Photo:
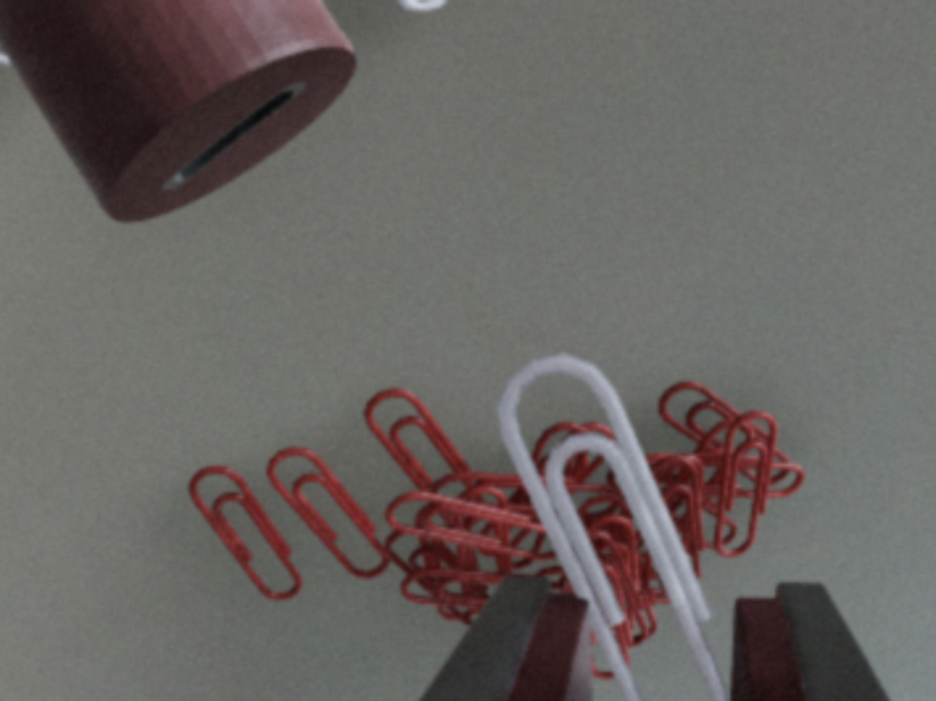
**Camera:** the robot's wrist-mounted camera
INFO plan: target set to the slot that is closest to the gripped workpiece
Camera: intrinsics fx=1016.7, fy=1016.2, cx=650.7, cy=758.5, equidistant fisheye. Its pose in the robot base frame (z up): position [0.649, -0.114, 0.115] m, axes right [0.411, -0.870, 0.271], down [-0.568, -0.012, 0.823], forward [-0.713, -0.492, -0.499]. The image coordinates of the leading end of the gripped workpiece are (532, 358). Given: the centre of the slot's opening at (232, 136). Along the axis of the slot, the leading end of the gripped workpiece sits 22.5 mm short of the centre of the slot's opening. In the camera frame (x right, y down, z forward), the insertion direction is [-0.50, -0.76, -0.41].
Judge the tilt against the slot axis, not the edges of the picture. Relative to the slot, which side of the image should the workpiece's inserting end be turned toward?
Left

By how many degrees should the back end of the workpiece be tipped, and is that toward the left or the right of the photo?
7.3°, toward the right.

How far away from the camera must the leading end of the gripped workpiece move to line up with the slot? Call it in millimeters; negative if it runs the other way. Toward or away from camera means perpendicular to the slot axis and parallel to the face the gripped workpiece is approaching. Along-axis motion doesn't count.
-4.9

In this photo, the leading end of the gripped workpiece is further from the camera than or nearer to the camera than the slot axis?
Further

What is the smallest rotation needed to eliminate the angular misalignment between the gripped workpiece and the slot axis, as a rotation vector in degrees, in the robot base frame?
[3, 3, 6]

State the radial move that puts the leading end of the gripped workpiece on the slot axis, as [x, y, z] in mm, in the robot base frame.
[-3.0, 7.1, 5.4]
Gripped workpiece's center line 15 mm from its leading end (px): (623, 558)
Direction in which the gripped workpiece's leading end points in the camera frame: [-0.39, -0.82, -0.42]
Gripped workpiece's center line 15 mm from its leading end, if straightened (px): (648, 545)
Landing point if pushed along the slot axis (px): (354, 83)
